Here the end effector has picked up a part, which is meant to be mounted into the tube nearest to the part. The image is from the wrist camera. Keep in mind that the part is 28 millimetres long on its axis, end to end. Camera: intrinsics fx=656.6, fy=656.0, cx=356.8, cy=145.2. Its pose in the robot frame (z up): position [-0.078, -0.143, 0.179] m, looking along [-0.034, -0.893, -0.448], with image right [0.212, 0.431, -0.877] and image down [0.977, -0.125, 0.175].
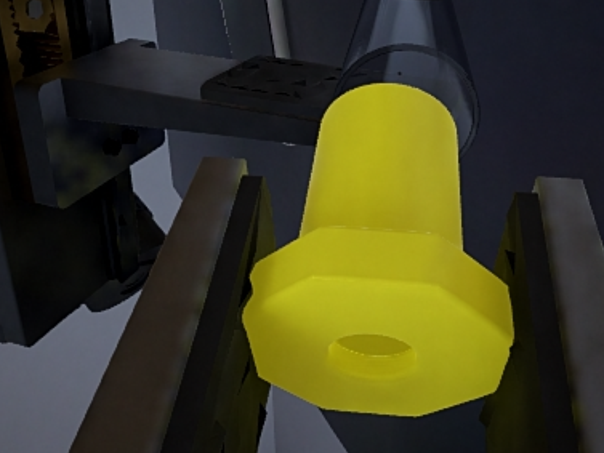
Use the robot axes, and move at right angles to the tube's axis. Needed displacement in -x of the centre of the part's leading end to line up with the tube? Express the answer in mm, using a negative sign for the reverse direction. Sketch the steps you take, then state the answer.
Move right ≈ 1.9 mm, along [0.27, 0.48, -0.84]
Move away from the camera ≈ 0.1 mm, along [0.87, -0.49, 0.00]
x: 1.9 × 0.27 + 0.1 × 0.87 = 0.6 mm
Answer: -0.6
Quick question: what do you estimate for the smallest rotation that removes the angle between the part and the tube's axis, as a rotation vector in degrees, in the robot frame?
[-6, -10, 17]
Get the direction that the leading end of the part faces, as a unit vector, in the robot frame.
[-0.69, -0.51, -0.51]
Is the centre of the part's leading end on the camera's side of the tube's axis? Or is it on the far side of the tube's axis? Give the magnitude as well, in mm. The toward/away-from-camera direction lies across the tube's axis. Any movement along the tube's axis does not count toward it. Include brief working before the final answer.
Leading end at x=388, y=134, tube at x=404, y=117
Gap along the axis ≈ 5.8 mm
Pushed straight in, it lands at x=389, y=115
Its miss has a component of 0.8 px towards the camera
Scale that way ≈ 7.38 px/mm
Offset = 0.8 / 7.38 = 0.1 mm
Answer: Camera's side, 0.1 mm
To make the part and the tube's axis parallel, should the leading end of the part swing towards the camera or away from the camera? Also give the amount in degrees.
Away, 20°
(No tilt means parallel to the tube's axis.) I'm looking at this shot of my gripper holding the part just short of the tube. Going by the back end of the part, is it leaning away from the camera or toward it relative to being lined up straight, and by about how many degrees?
Away from the camera, 20°
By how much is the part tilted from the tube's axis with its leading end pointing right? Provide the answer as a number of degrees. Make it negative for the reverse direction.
0
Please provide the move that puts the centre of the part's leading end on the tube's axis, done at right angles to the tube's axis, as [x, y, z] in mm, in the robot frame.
[0.6, 0.8, -1.6]
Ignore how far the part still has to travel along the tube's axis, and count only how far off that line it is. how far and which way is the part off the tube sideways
1.9 mm left
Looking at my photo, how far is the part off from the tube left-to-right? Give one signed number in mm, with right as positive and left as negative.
-1.9 mm
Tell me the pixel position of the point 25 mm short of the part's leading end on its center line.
x=374, y=322
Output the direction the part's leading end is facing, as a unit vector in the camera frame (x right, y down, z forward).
[0.08, -0.70, 0.71]
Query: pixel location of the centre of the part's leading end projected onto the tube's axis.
x=404, y=135
